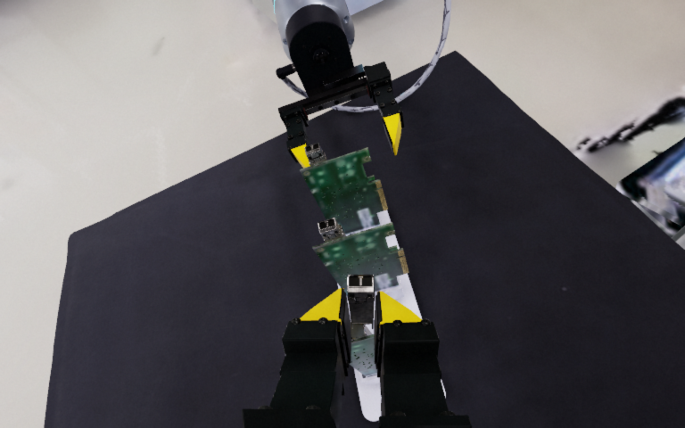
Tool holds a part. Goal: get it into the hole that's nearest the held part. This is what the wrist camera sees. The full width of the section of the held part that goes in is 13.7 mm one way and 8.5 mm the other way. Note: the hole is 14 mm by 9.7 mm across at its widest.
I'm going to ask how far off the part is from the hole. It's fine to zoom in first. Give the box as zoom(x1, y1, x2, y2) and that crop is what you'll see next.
zoom(310, 270, 410, 370)
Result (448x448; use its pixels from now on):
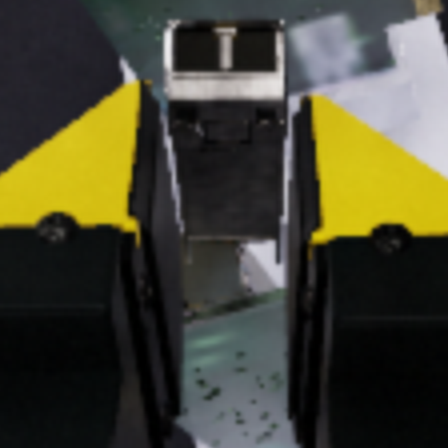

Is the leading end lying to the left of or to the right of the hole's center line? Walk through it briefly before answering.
Leading end at [233, 237], hole at [189, 270]
Gap along the axis ≈ 3.7 mm
Pushed straight in, it lands at [238, 244]
Its miss has a component of 50.1 px to the right
Scale that way ≈ 6.89 px/mm
Offset = 50.1 / 6.89 = 7.3 mm
Final answer: right

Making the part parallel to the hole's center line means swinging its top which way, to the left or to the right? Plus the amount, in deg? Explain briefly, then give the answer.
Leading end at [233, 237]
50 mm back along its center line: [226, 79]
If it were straight, that would be at [145, 119]
The difference has a component of 79.6 px to the right
At about 8.49 px/mm, that's 79.6 / 8.49 = 9.4 mm
Its top leans asin(9.4 / 50) = 11° that way, so its leading end points to the left
Final answer: left, 11 degrees

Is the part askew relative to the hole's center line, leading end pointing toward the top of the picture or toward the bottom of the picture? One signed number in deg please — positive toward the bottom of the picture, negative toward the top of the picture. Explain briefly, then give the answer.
Leading end at [233, 237]
50 mm back along its center line: [226, 79]
If it were straight, that would be at [145, 119]
The difference has a component of 36.4 px toward the top of the picture
At about 8.35 px/mm, that's 36.4 / 8.35 = 4.4 mm
Its top leans asin(4.4 / 50) = 5° that way, so its leading end points toward the bottom of the picture
Final answer: +5

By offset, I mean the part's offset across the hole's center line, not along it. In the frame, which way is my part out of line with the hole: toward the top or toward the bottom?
top

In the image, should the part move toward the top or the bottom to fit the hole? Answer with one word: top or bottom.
bottom

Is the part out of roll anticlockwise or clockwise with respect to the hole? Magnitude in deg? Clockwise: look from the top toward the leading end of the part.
clockwise, 12 degrees

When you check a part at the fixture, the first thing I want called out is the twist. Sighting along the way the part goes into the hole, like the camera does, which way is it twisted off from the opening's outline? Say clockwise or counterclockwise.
clockwise
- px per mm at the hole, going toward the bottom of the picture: 7.2
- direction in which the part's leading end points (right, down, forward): [0.06, 0.61, 0.79]
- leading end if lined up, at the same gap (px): [183, 264]
